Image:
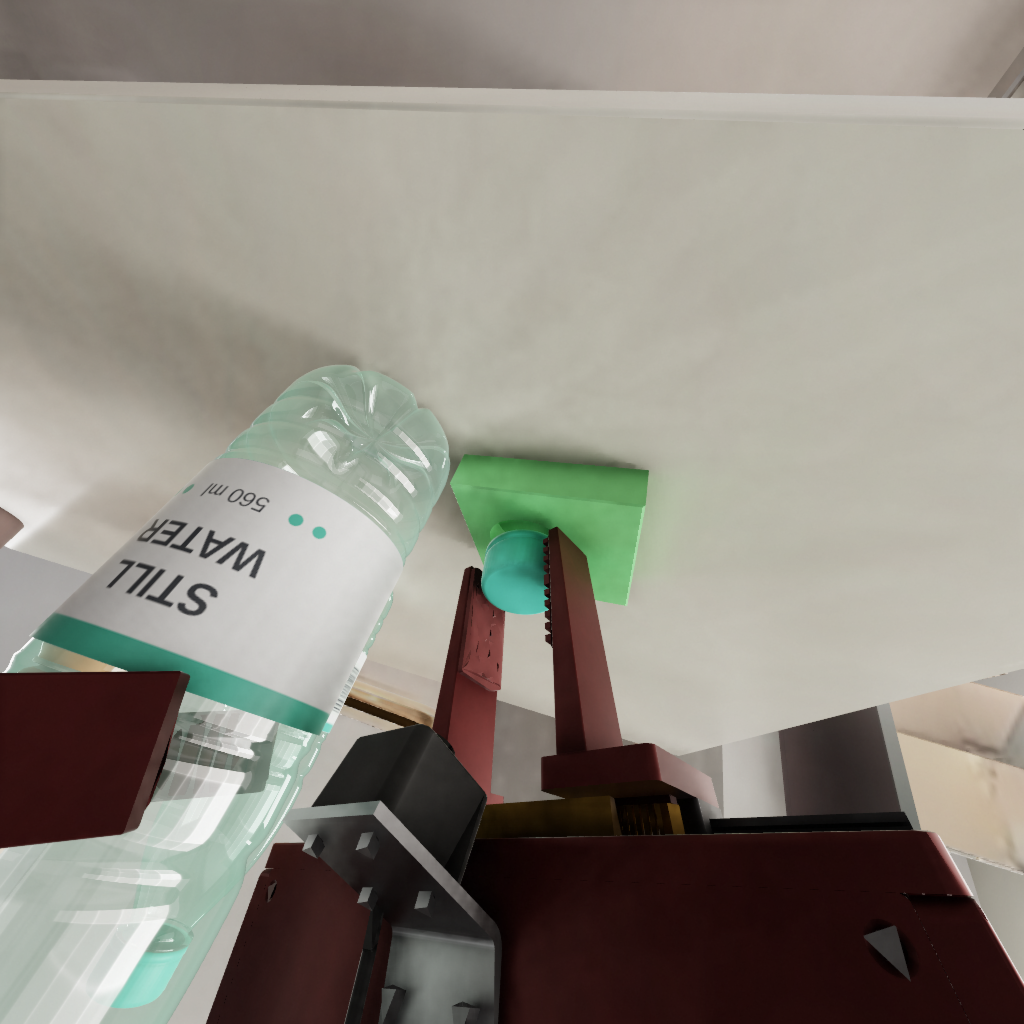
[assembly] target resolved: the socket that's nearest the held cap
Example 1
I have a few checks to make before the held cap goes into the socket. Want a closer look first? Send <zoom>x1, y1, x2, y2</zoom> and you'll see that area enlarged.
<zoom>480, 480, 620, 620</zoom>
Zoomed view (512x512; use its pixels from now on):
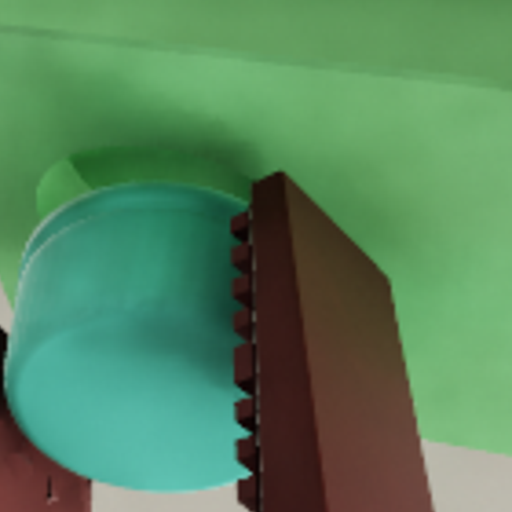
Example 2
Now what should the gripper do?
Tilt the held cap's back end 8 degrees left and 15 degrees farther from the camera, pivoting on its leading end. Then slide it straight in.
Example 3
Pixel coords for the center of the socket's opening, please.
(176,236)
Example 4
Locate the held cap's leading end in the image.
(164,288)
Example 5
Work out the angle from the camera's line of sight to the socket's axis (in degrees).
59 degrees
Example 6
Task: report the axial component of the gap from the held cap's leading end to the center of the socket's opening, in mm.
6.8 mm
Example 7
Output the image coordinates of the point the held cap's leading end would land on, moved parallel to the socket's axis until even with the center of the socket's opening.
(179,238)
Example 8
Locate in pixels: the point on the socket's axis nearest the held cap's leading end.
(161,286)
